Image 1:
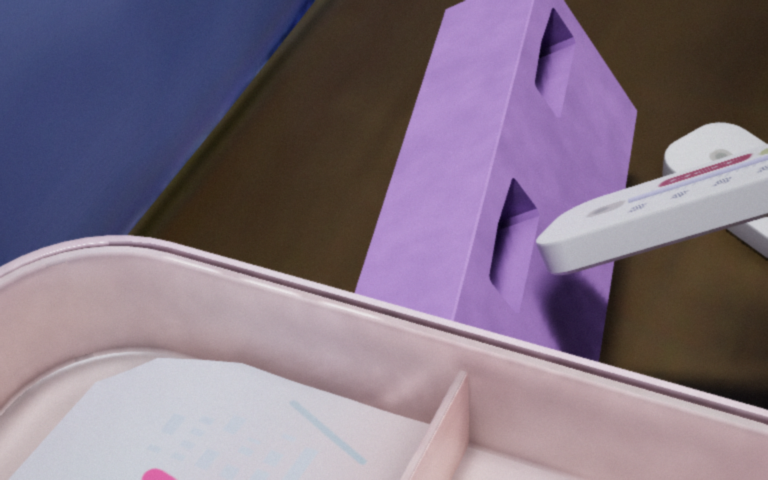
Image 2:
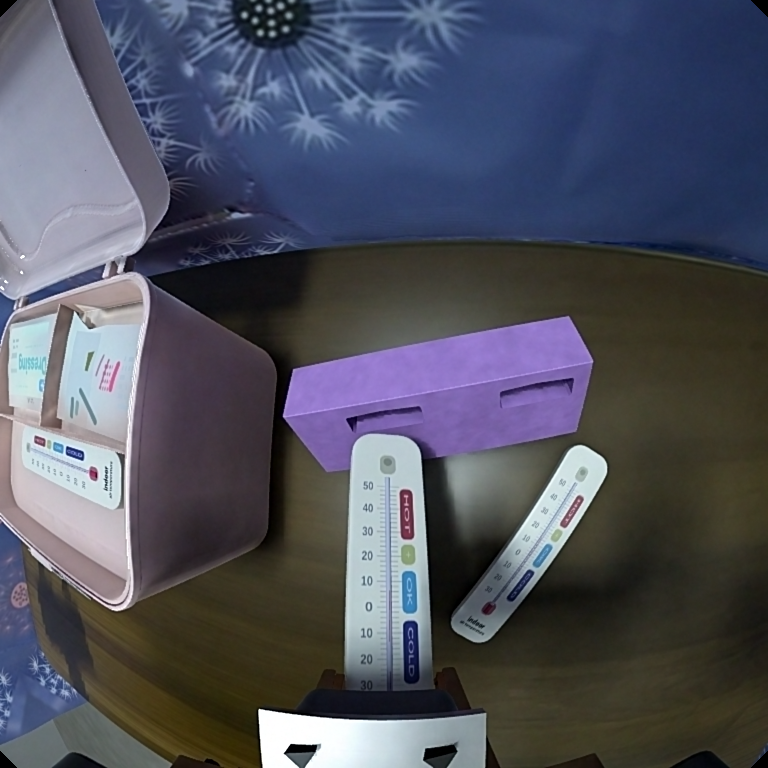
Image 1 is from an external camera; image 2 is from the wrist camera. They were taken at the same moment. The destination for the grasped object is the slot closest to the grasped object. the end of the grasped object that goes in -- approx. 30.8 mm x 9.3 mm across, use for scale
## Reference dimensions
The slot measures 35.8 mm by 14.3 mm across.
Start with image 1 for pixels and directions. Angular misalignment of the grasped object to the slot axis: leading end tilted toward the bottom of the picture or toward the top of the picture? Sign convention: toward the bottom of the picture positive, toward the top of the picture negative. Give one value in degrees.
-1.4
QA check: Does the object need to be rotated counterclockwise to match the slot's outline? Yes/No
Yes
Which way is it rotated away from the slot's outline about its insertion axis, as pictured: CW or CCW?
CW
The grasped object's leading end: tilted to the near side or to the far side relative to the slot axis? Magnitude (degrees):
Near side, 0.9°
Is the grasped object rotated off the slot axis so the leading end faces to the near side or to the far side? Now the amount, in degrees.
Near side, 0.9°
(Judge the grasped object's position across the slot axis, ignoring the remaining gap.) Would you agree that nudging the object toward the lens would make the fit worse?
No
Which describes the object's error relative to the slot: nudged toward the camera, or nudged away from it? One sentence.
It's nudged away from the camera.
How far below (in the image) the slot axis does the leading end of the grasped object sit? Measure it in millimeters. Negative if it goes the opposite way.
3
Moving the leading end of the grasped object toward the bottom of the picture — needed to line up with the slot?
No
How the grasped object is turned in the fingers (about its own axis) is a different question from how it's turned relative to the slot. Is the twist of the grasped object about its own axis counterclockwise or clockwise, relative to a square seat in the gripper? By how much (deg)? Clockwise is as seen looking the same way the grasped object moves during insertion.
Clockwise, 11.3°
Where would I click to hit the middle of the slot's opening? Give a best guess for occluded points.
[514, 242]
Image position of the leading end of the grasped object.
[551, 244]
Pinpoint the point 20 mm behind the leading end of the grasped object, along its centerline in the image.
[628, 221]
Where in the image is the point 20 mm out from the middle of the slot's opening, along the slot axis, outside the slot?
[588, 217]
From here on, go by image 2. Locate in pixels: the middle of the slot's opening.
[385, 419]
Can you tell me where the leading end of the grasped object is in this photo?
[385, 438]
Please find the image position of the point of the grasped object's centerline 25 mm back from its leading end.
[386, 487]
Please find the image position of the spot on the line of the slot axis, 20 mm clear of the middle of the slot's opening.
[385, 456]
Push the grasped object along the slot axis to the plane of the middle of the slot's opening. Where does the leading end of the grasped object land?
[385, 424]
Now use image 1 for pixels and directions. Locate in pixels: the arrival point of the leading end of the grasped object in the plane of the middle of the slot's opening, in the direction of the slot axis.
[521, 254]
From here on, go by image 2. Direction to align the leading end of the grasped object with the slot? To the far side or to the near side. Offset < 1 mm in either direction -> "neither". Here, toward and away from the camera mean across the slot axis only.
Near side
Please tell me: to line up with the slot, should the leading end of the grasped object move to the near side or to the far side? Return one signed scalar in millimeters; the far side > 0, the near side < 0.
-4
